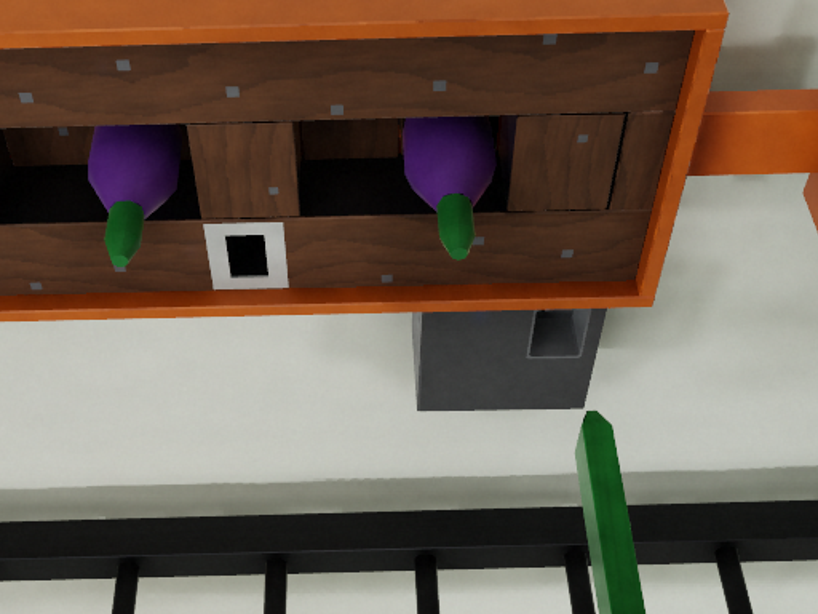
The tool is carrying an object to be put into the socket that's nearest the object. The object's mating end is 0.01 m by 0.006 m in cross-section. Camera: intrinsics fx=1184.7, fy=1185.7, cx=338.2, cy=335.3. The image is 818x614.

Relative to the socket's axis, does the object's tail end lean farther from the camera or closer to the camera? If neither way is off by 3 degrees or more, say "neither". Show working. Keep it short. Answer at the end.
Leading end at x=589, y=418
30 mm back along its center line: x=611, y=551
If it were straight, that would be at x=613, y=551
The difference has a component of 0.3 px farther from the camera
At about 2.73 px/mm, that's 0.3 / 2.73 = 0.1 mm
Its tail end leans asin(0.1 / 30) = 0° that way
Final answer: neither
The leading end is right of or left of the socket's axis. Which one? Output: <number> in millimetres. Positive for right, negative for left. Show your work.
Leading end at x=589, y=418, socket at x=558, y=333
Gap along the axis ≈ 20.9 mm
Pushed straight in, it lands at x=575, y=338
Its miss has a component of 16.1 px right
Scale that way ≈ 4.85 px/mm
Offset = 16.1 / 4.85 = 3.3 mm
Final answer: 3.3
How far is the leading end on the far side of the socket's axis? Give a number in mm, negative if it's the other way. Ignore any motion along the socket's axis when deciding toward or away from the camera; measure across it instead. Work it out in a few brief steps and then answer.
Leading end at x=589, y=418, socket at x=558, y=333
Gap along the axis ≈ 20.9 mm
Pushed straight in, it lands at x=575, y=338
Its miss has a component of 7.0 px farther from the camera
Scale that way ≈ 3.03 px/mm
Offset = 7.0 / 3.03 = 2.3 mm
Final answer: 2.3
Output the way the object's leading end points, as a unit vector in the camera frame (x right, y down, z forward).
[0.00, -0.77, 0.64]
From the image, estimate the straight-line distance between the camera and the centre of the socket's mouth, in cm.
25.2 cm
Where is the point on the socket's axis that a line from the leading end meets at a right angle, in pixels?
x=571, y=414
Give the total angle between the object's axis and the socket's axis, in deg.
1 degree
